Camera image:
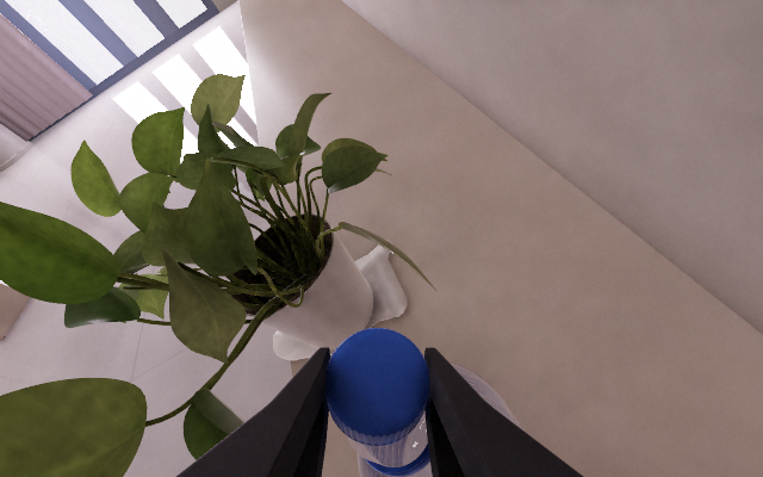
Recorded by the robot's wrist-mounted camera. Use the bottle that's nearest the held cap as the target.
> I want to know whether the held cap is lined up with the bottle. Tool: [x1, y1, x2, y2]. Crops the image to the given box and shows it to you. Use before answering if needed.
[300, 257, 520, 477]
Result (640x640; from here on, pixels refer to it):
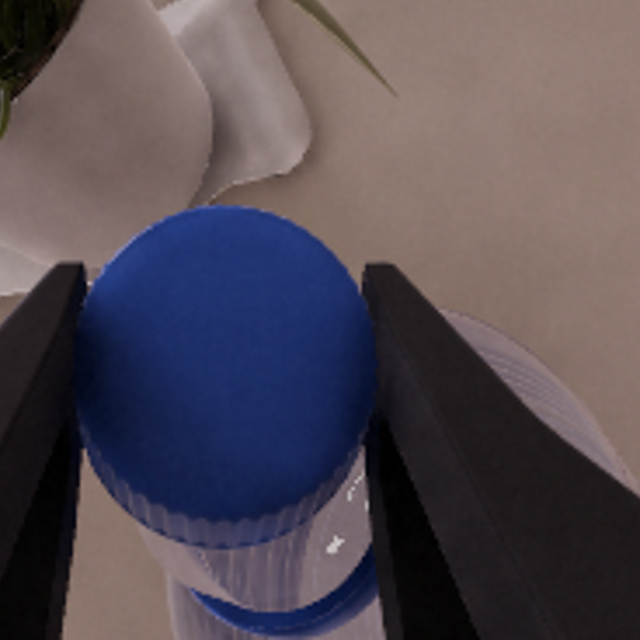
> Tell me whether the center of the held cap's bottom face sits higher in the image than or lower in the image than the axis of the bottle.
higher
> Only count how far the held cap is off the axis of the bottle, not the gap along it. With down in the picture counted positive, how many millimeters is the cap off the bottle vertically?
-4.5 mm
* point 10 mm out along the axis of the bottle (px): [194, 430]
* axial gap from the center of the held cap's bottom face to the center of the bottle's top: 8.6 mm
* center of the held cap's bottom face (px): [222, 384]
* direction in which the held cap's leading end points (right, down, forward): [-0.03, 0.60, 0.80]
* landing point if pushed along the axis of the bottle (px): [256, 407]
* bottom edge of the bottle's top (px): [236, 597]
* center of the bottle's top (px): [236, 455]
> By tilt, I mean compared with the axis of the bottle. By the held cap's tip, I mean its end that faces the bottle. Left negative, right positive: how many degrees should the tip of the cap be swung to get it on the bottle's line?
26°
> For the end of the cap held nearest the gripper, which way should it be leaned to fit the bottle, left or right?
left
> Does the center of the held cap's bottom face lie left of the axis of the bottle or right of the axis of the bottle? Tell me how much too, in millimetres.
right, 2.4 mm
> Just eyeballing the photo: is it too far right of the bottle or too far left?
It's too far right.
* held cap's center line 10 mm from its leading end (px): [225, 355]
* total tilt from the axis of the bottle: 26 deg
